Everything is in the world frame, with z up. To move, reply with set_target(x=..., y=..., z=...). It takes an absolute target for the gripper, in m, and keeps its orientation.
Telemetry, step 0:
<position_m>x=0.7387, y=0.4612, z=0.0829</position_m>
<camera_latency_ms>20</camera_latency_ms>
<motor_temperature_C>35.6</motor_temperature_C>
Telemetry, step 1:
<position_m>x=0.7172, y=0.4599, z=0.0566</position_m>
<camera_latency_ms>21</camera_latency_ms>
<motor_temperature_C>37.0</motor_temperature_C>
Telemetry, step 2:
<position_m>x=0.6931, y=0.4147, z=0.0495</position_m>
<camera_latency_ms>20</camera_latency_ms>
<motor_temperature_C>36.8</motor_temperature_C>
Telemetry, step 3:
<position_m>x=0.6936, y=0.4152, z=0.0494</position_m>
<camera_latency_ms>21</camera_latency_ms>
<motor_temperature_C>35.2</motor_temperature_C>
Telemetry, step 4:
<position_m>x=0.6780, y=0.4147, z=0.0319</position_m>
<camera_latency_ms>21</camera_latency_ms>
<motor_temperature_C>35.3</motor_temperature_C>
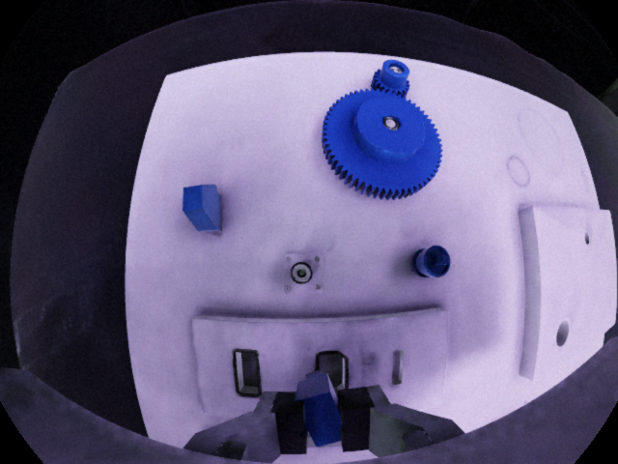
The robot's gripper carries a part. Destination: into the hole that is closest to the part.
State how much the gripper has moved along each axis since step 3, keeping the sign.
x=-0.0156, y=-0.0005, z=-0.0175
